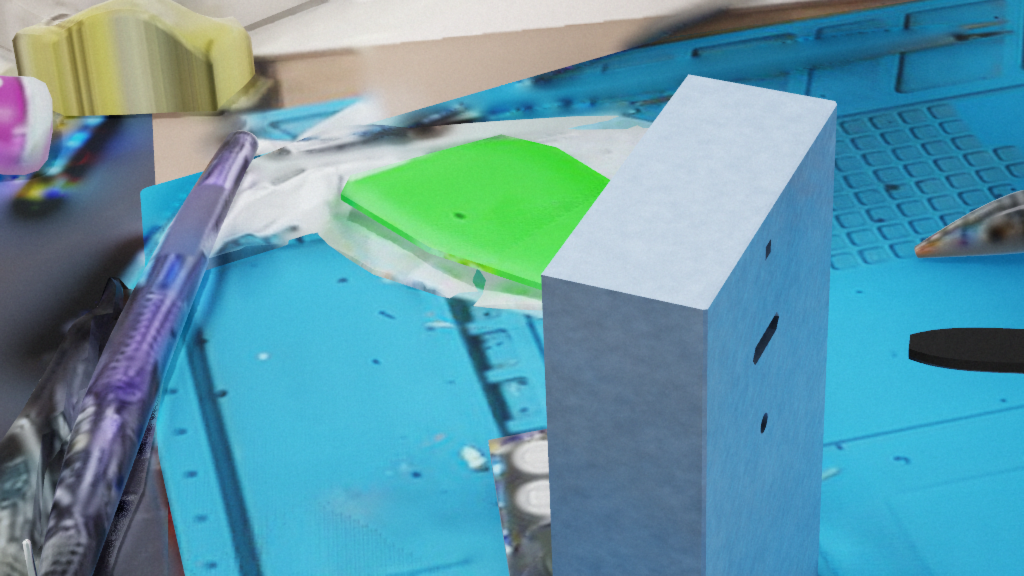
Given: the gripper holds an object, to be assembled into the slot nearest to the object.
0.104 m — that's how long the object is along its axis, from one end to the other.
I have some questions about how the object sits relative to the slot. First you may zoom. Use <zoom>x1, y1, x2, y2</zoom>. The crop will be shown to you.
<zoom>634, 70, 1024, 460</zoom>
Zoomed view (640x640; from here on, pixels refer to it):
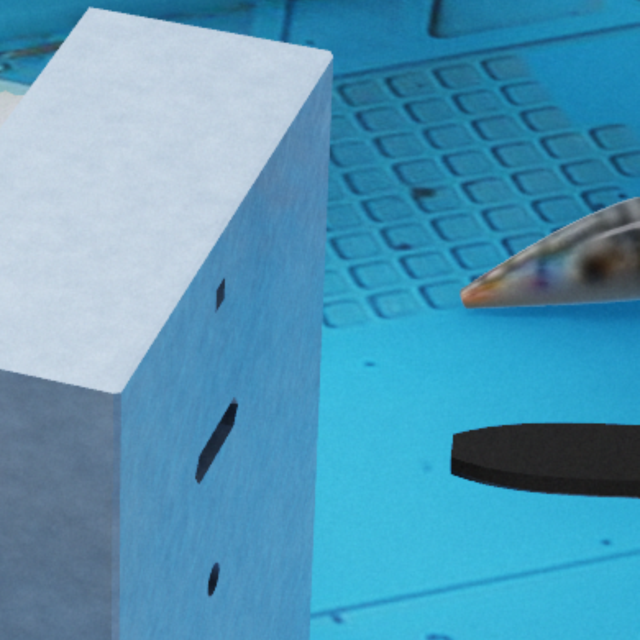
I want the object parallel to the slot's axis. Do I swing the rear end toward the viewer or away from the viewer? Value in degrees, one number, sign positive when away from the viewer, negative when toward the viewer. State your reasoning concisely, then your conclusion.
If it were straight, the object would be seen about 79° from end-on
It's seen about 86° from end-on
Its rear end leans 86 - 79 = 7° away from the viewer, so its leading end points toward the viewer
Final answer: -7
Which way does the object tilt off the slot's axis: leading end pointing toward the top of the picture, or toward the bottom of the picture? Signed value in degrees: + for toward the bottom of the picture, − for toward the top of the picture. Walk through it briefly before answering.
Leading end at x=451, y=454
10 mm back along its center line: x=551, y=458
If it were straight, that would be at x=547, y=474
The difference has a component of 17.1 px toward the top of the picture
At about 9.88 px/mm, that's 17.1 / 9.88 = 1.7 mm
Its rear end leans asin(1.7 / 10) = 10° that way, so its leading end points toward the bottom of the picture
Final answer: 10
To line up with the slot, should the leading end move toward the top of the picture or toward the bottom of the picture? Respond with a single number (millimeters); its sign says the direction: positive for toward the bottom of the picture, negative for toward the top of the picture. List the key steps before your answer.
Leading end at x=451, y=454, slot at x=216, y=440
Gap along the axis ≈ 24.0 mm
Pushed straight in, it lands at x=227, y=405
Its miss has a component of 36.3 px toward the top of the picture
Scale that way ≈ 9.63 px/mm
Offset = 36.3 / 9.63 = 3.8 mm
Final answer: 3.8
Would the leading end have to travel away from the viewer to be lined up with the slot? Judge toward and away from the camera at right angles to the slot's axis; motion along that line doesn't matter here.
No
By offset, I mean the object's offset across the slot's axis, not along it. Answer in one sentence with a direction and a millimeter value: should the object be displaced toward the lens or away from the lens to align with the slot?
It should be displaced 1.2 mm toward the lens.
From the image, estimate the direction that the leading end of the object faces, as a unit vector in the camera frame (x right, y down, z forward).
[-0.98, -0.04, 0.22]
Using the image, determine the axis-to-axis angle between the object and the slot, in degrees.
13
